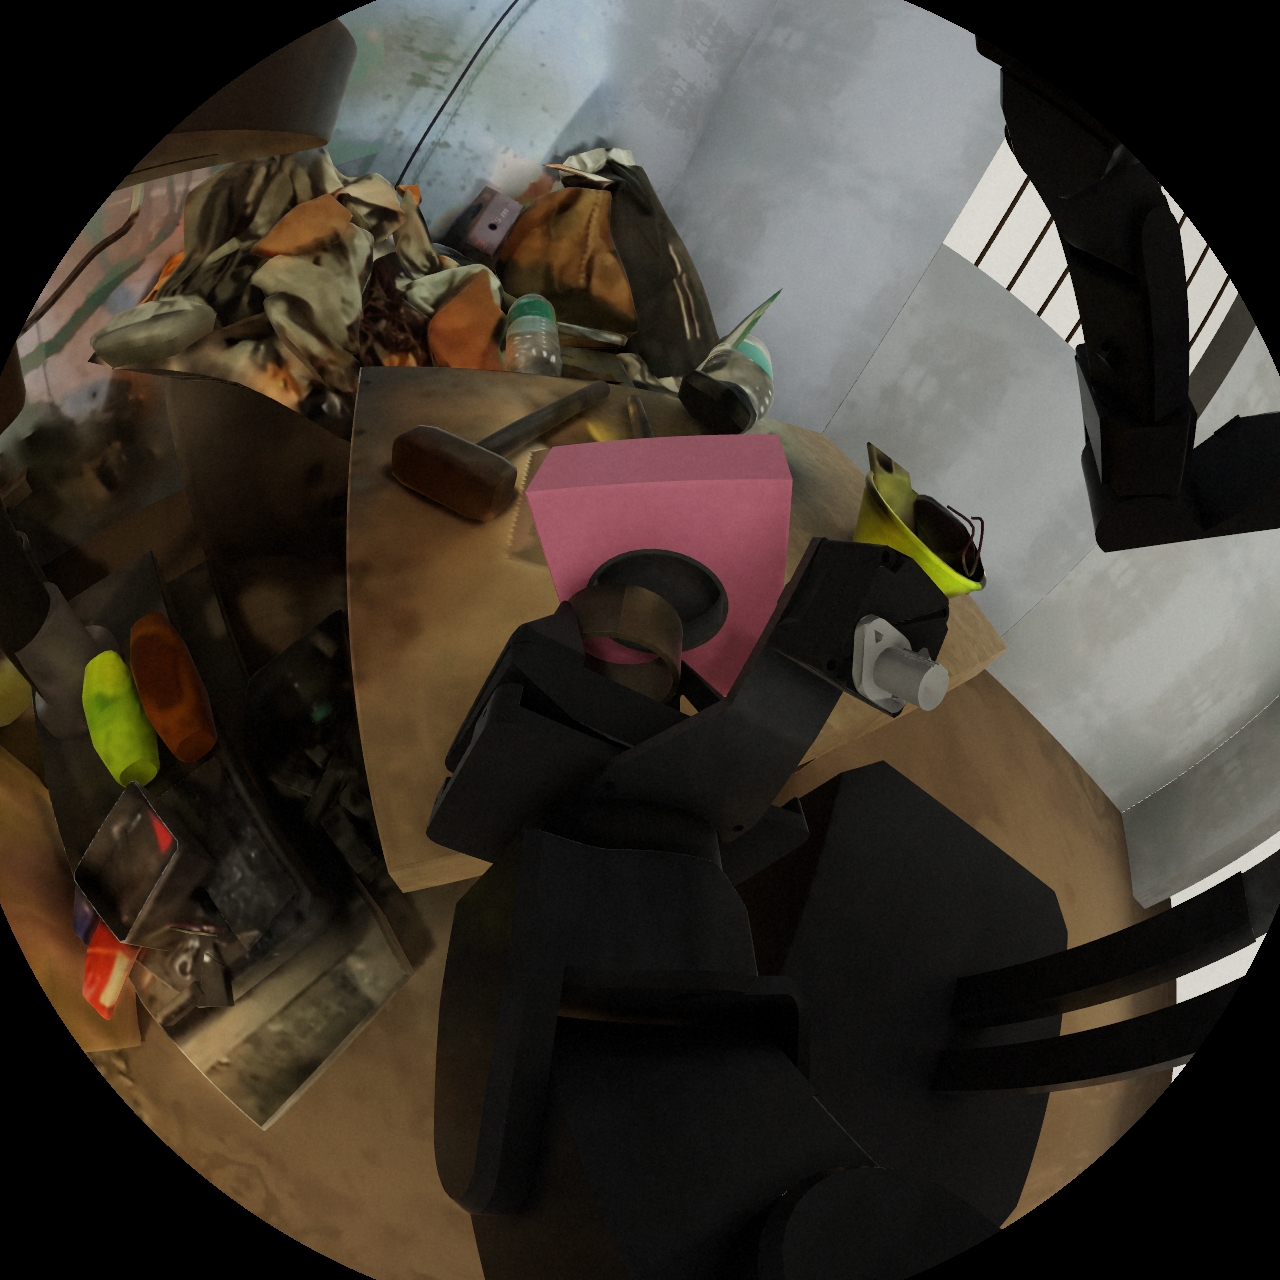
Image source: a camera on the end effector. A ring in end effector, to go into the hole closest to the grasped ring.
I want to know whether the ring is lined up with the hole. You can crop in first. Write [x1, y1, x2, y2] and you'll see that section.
[460, 430, 780, 750]
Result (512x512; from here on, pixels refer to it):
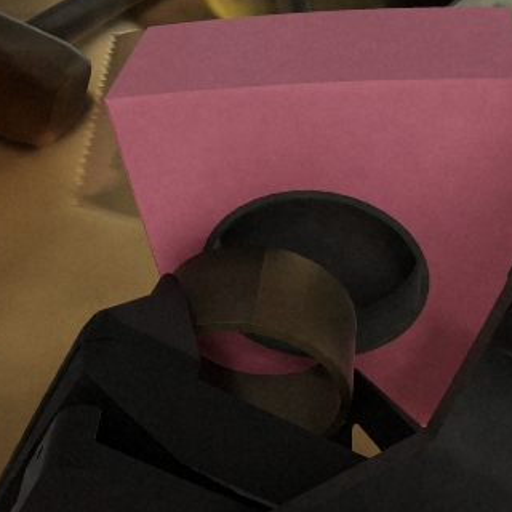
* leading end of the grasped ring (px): (257, 317)
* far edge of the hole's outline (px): (300, 351)
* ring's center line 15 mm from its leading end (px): (250, 358)
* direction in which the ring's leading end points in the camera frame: [0.10, -0.74, 0.66]
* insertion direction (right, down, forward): [0.11, -0.74, 0.67]
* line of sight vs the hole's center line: 44°
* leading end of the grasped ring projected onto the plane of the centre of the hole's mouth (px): (258, 310)
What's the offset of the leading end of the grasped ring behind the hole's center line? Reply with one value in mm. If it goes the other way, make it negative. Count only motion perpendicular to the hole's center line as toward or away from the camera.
14.5
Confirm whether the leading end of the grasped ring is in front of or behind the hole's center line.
behind
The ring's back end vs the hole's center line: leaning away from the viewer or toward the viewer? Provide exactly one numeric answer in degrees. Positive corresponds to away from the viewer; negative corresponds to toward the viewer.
0
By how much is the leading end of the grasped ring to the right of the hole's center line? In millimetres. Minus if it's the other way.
-13.9
